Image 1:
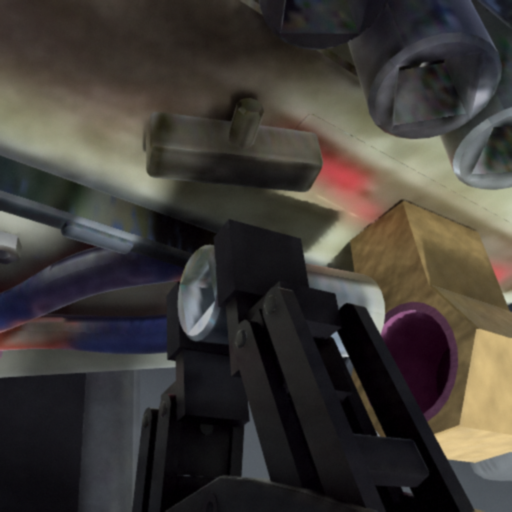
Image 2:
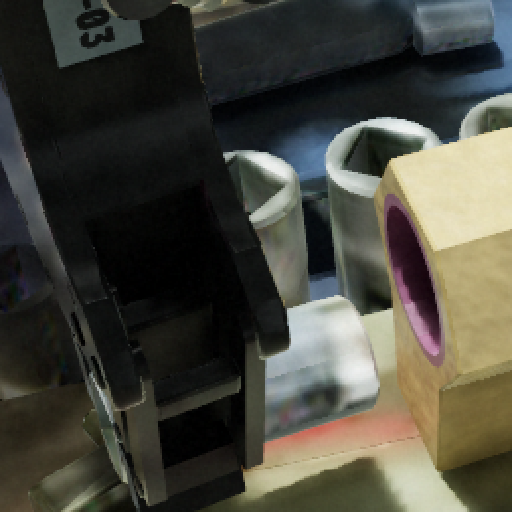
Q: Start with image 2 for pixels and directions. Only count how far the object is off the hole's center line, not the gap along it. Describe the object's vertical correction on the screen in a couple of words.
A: Move it up
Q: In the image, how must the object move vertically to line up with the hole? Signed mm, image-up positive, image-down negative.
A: +9.1 mm
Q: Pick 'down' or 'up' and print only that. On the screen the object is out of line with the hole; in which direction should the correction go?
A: up
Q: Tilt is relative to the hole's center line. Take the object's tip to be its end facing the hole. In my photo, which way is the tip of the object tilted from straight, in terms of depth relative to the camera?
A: Away from the camera
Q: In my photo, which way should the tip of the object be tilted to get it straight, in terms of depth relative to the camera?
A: Toward the camera
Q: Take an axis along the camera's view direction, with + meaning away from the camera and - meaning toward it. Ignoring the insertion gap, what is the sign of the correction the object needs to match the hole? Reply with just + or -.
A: -
